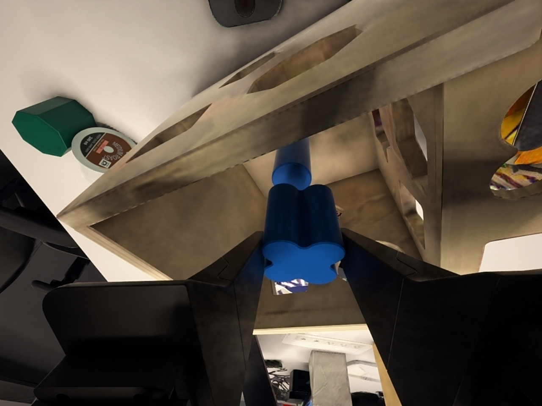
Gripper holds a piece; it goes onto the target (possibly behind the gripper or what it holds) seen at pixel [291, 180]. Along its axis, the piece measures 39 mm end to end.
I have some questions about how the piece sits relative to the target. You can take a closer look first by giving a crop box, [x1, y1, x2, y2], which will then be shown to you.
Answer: [260, 130, 420, 290]
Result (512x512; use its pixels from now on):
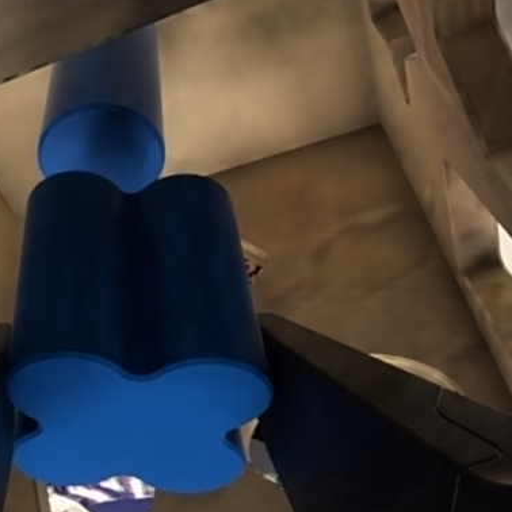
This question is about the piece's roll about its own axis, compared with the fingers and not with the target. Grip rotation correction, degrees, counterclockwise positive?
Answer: +2.7°
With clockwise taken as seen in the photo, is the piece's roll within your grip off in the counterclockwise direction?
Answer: No
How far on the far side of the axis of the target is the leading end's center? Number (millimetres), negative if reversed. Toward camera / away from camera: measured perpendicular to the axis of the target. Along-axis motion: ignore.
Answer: -3
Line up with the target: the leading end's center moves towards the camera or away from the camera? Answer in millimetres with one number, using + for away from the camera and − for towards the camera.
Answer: 3
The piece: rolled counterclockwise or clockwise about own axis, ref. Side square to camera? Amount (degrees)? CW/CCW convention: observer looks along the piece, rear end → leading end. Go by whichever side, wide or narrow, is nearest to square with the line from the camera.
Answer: 5.4° clockwise
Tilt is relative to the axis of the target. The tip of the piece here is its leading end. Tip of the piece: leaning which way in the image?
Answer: Left
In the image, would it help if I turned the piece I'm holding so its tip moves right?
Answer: Yes
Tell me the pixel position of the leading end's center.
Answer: (124, 246)
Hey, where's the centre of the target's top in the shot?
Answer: (100, 160)
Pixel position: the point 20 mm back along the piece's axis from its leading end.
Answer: (127, 329)
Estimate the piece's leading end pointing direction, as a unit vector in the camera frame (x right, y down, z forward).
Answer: [0.07, -0.68, 0.73]
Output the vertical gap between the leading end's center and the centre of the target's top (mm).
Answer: 31
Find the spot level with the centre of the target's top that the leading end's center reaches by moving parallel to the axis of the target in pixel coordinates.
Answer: (125, 149)
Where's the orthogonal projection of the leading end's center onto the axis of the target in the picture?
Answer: (95, 257)
